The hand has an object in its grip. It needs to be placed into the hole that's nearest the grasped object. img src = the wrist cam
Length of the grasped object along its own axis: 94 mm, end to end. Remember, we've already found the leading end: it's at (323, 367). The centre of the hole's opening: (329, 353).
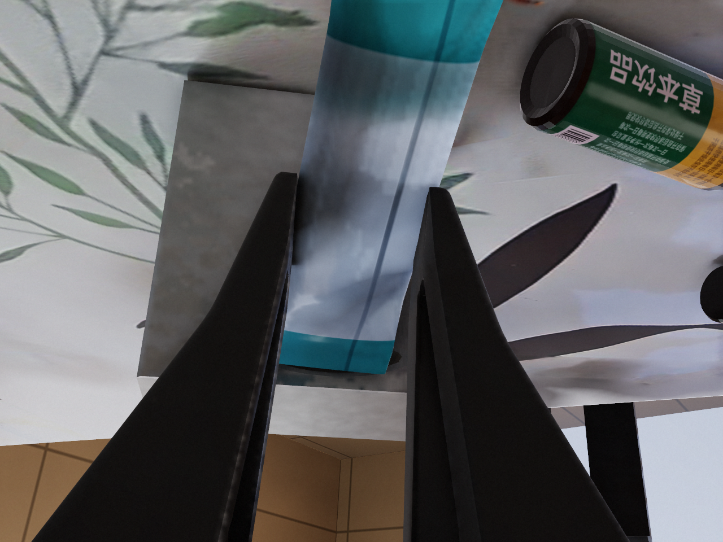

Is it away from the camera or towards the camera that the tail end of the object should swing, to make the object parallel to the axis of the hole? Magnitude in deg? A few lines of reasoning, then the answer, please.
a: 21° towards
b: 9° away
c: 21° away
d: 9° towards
Leading end at (323, 367)
50 mm back along its center line: (375, 163)
If it were straight, that would be at (362, 246)
The difference has a component of 95.3 px away from the camera
At about 5.33 px/mm, that's 95.3 / 5.33 = 17.9 mm
Its tail end leans asin(17.9 / 50) = 21° that way, so its leading end points towards the camera
Final answer: a
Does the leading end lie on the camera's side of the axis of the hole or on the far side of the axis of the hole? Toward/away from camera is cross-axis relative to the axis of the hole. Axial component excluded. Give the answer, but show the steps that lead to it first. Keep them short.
Leading end at (323, 367), hole at (329, 353)
Gap along the axis ≈ 1.9 mm
Pushed straight in, it lands at (322, 370)
Its miss has a component of 18.3 px towards the camera
Scale that way ≈ 4.48 px/mm
Offset = 18.3 / 4.48 = 4.1 mm
Final answer: Camera's side
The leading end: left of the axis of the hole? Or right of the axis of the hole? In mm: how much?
Left, 0.3 mm
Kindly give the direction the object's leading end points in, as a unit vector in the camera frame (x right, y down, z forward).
[-0.20, 0.74, 0.64]
